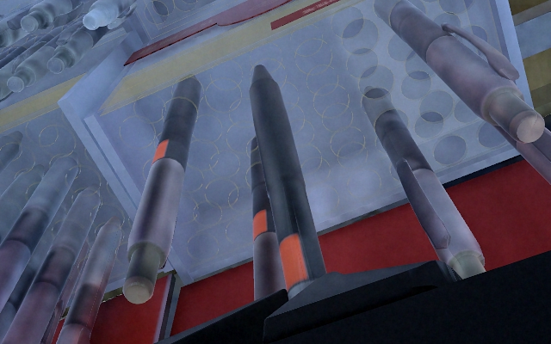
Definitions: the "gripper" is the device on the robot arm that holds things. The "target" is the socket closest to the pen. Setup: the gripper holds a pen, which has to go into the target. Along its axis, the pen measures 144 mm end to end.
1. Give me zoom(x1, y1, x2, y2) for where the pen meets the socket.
zoom(190, 0, 310, 120)
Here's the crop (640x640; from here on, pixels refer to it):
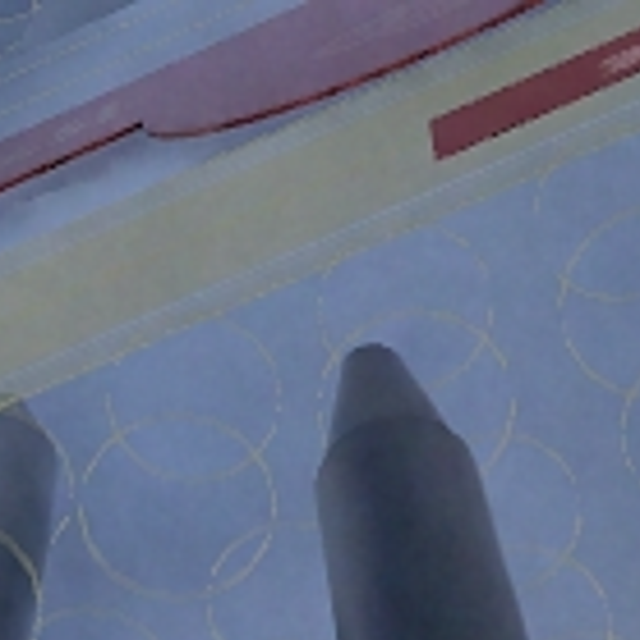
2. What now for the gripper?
Tilt the pen's tail end 7° left and 21° up in the image, pivoting on its leading end. Shift the pen 3.1 mm right and 4.2 mm down in the image. Then slide it straight in.
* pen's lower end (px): (368, 359)
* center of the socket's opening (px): (416, 409)
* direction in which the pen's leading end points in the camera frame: [-0.15, -0.70, 0.70]
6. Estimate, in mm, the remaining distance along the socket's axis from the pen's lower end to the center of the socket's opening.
Hard to tell when looking along the axis: about 0 to 13 mm. A look from the side would help.
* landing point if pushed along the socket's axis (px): (368, 346)
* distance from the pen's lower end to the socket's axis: 5.2 mm
